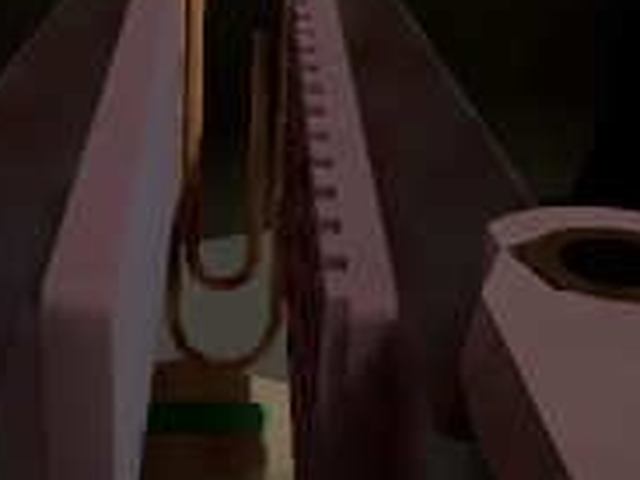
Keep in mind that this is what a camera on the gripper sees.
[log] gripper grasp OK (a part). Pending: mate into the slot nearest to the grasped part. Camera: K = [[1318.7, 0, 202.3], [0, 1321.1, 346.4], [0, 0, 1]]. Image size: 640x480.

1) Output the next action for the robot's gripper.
Shift the part 4.0 mm left and 2.8 mm toward the camera. Then guide it straight in.
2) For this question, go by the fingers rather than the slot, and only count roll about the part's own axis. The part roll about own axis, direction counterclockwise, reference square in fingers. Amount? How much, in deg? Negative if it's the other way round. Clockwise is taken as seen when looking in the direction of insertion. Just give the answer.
0
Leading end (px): (222, 370)
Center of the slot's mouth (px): (178, 417)
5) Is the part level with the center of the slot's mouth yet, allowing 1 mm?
No
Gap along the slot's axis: 3.3 mm
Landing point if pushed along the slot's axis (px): (222, 403)
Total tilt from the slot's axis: 1 degree
